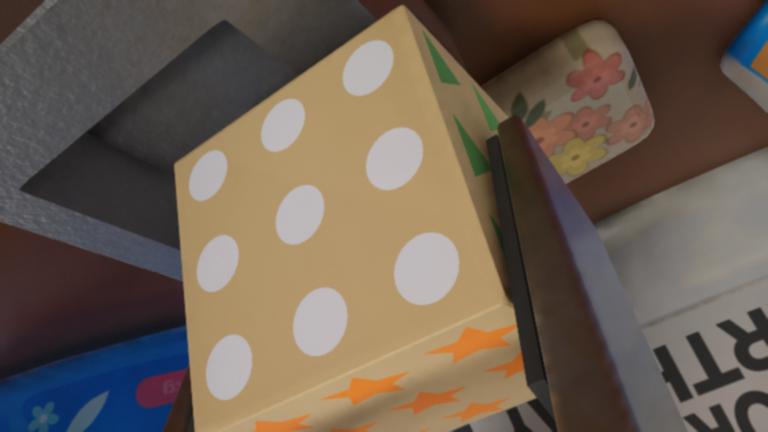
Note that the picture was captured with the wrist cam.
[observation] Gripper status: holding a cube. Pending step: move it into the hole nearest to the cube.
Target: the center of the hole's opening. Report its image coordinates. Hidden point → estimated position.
(226, 171)

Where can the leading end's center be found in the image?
(363, 147)

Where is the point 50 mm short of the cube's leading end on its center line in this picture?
(423, 374)

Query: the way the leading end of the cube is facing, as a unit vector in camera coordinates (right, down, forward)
[-0.22, -0.84, 0.50]

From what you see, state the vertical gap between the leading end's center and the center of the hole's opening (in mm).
7.1 mm

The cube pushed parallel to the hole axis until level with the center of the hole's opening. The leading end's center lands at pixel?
(355, 122)

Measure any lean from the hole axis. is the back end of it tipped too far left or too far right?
left

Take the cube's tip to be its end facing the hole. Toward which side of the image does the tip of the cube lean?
Right

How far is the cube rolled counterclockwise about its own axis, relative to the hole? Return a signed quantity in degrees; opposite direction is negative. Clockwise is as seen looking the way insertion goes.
1

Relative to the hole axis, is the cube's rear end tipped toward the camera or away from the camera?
Away

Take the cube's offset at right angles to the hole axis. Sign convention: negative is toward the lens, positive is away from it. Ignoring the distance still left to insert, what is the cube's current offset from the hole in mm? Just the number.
-6.5

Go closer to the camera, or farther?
Farther.
